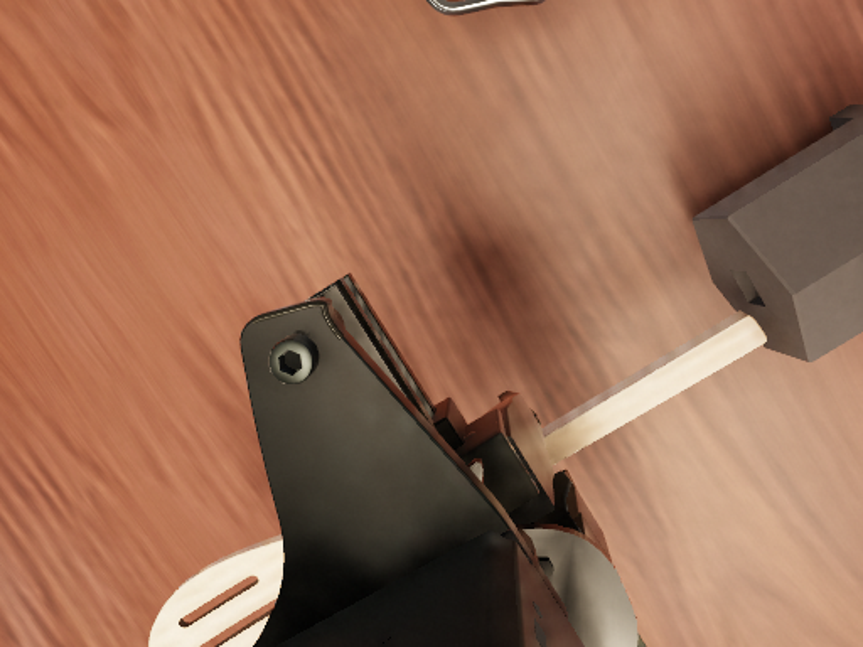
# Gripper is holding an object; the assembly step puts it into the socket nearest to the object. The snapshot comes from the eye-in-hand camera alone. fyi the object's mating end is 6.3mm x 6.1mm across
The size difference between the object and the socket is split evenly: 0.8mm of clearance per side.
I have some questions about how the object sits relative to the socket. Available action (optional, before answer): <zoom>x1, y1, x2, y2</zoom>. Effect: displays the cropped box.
<zoom>603, 180, 863, 440</zoom>
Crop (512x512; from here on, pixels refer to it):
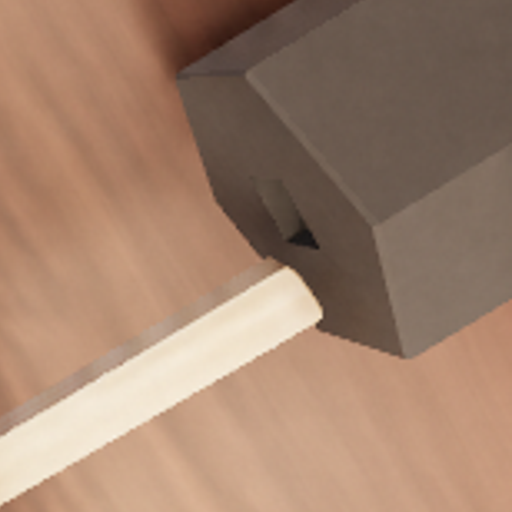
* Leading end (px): (300, 283)
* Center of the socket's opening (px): (284, 212)
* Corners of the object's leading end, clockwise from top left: (274, 252), (294, 262), (327, 316), (306, 304)
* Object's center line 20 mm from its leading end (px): (118, 392)
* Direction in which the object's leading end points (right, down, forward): [0.83, -0.53, -0.15]
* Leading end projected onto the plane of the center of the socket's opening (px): (325, 268)
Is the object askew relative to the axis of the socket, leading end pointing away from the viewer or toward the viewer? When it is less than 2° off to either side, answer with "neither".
Toward
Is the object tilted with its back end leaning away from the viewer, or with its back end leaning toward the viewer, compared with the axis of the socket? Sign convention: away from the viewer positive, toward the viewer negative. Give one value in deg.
+6
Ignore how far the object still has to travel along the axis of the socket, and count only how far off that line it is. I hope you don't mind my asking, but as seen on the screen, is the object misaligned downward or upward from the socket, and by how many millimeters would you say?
Downward, 7 mm
